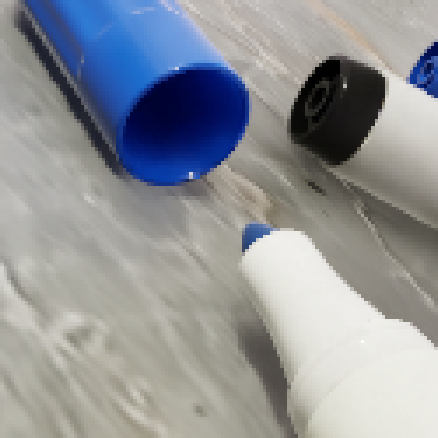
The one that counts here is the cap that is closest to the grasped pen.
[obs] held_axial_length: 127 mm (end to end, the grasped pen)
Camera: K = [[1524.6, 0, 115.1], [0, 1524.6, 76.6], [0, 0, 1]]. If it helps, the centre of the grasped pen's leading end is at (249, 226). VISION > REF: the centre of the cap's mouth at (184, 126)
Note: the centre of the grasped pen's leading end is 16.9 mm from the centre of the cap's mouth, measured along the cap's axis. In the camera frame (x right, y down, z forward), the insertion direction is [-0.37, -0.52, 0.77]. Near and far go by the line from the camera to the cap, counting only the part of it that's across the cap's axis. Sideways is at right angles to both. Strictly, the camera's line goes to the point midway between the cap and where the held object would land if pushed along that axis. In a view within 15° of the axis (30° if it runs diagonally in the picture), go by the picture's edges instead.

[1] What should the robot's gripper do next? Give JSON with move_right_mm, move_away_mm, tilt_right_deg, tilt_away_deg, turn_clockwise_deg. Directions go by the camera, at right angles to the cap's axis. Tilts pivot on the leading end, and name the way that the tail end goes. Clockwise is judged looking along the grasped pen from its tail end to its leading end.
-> {"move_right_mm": 0.6, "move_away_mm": 1.7, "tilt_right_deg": 1, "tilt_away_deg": 1, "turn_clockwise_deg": 0}
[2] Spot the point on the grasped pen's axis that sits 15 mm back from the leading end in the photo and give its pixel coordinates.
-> (330, 341)
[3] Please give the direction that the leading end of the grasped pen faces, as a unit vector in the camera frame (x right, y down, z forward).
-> [-0.35, -0.52, 0.78]
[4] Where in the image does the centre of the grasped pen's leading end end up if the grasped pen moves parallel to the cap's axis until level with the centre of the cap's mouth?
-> (171, 119)
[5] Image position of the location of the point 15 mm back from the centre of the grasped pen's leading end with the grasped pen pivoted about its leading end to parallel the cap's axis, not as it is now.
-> (332, 341)
